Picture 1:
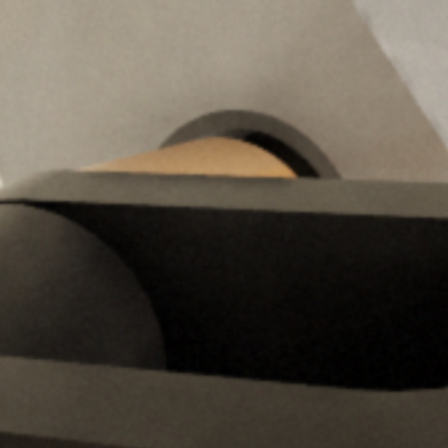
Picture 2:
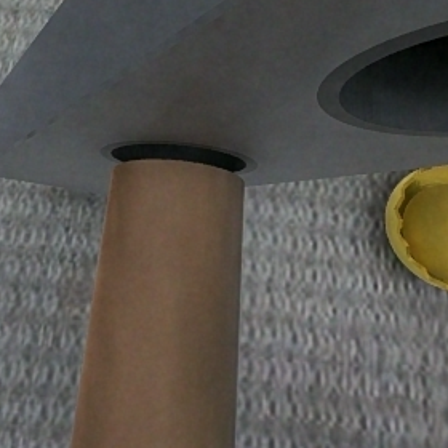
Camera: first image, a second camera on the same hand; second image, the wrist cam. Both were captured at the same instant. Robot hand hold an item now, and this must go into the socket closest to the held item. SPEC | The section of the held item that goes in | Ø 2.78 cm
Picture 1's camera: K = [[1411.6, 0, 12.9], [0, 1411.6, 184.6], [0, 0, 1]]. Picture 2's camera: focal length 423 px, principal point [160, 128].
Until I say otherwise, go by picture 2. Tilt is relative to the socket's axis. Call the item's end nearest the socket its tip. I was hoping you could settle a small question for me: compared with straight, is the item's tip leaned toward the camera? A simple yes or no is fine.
No

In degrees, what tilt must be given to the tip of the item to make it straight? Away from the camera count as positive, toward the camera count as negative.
-4°
